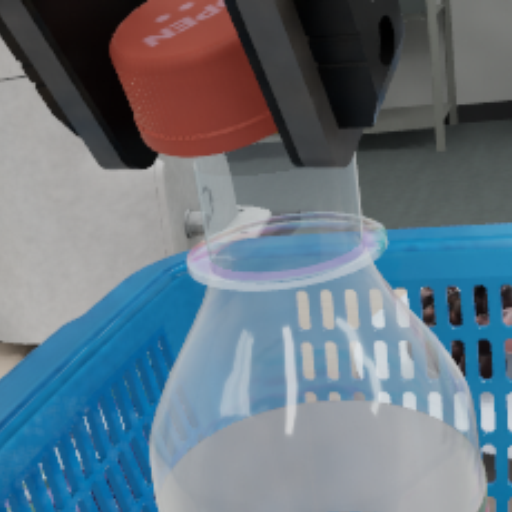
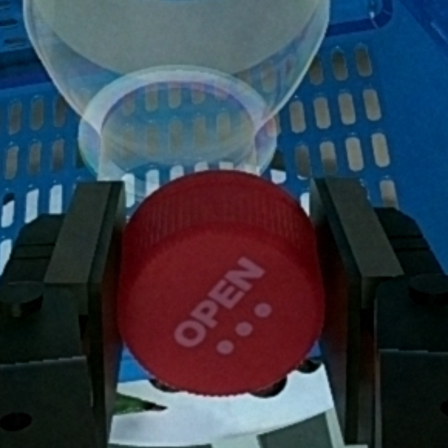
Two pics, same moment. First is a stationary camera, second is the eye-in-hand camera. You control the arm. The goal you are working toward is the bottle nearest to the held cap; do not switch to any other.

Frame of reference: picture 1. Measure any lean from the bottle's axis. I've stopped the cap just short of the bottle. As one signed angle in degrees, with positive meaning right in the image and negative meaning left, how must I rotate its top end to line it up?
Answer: 9.3°

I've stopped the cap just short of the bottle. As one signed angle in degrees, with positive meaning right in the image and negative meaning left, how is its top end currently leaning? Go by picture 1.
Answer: -9.3°

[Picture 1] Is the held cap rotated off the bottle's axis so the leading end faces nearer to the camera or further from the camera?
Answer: Further

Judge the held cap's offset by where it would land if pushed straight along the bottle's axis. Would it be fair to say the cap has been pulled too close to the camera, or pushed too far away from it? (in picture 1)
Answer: pushed

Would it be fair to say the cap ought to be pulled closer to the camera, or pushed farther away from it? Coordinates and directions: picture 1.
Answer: pulled
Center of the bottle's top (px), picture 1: x=285, y=243
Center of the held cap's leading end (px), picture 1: x=230, y=102
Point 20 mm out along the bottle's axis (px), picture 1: x=267, y=118
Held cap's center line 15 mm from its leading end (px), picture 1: x=198, y=10
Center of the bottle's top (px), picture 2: x=178, y=143
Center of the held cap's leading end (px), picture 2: x=219, y=255
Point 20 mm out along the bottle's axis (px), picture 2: x=178, y=242
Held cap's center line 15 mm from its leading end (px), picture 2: x=221, y=318
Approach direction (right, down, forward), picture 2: [-0.05, -0.68, 0.73]
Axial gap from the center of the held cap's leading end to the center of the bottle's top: 22.7 mm
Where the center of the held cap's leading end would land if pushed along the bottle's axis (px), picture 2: x=215, y=142
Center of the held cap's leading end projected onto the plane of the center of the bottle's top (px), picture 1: x=252, y=242
